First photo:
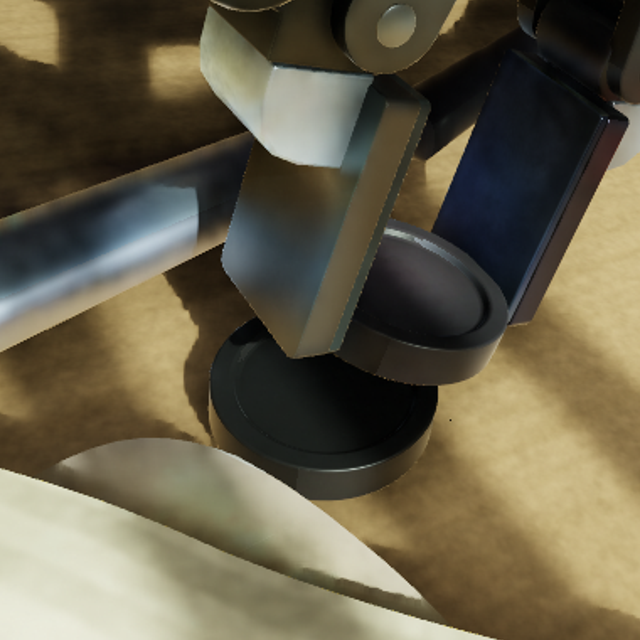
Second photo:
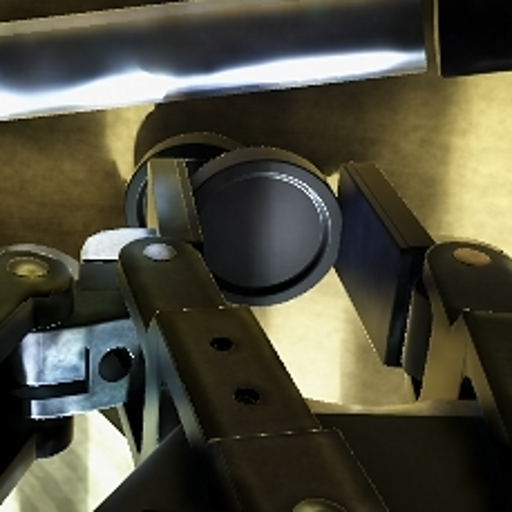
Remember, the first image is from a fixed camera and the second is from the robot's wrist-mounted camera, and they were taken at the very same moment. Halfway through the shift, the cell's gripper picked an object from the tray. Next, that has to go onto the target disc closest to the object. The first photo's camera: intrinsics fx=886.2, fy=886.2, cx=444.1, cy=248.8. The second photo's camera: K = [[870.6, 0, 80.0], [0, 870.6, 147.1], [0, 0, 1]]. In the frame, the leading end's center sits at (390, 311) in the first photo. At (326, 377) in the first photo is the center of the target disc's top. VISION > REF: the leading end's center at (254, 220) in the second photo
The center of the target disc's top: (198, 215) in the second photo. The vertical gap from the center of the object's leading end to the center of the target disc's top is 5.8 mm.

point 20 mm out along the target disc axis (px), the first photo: (341, 269)
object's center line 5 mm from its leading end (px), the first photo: (402, 284)
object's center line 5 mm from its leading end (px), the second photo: (258, 232)
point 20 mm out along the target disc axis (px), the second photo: (183, 261)
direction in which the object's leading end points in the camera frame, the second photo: [0.02, -0.38, 0.92]
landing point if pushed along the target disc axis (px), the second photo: (256, 208)
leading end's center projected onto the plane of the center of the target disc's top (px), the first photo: (385, 339)
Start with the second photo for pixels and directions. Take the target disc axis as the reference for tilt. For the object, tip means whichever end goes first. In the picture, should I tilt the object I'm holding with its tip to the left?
No
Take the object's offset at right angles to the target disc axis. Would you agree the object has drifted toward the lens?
Yes
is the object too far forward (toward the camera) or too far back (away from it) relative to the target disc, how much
too far forward, 4.9 mm
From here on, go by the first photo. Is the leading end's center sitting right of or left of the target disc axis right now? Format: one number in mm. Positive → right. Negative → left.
7.5
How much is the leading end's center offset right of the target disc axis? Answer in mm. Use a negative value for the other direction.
7.5
